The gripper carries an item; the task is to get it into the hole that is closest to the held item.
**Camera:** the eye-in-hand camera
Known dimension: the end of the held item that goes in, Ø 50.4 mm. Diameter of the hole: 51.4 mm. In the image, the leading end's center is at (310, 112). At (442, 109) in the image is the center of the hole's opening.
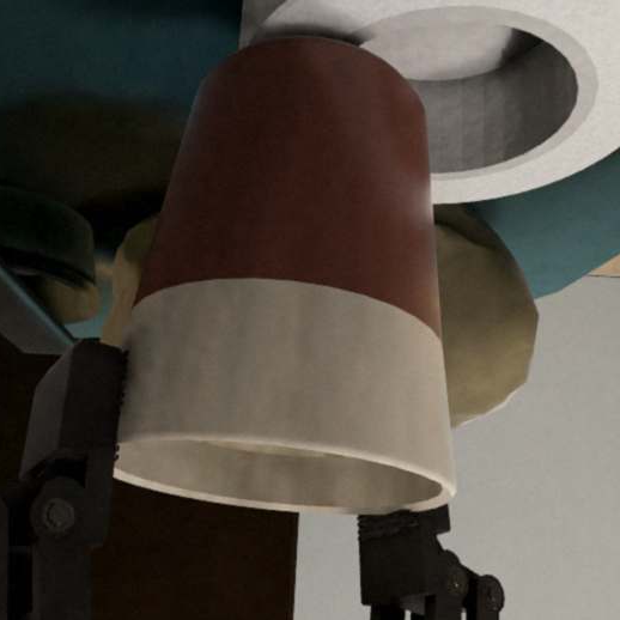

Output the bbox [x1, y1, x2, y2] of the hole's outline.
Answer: [315, 20, 576, 172]
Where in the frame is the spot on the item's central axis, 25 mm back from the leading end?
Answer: (298, 223)
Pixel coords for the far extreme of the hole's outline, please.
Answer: (431, 173)
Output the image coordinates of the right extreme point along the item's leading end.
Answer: (422, 116)
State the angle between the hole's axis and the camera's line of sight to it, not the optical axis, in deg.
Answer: 57
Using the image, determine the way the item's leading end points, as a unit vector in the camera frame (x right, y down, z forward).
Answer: [0.10, -0.95, 0.30]
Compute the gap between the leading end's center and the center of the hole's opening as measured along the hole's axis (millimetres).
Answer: 3
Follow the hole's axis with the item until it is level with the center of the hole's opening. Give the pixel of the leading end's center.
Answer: (311, 97)
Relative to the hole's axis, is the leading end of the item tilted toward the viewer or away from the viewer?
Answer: Away
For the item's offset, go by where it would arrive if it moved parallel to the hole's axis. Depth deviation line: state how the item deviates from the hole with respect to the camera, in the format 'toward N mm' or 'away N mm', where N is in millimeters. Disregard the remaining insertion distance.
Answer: toward 4 mm
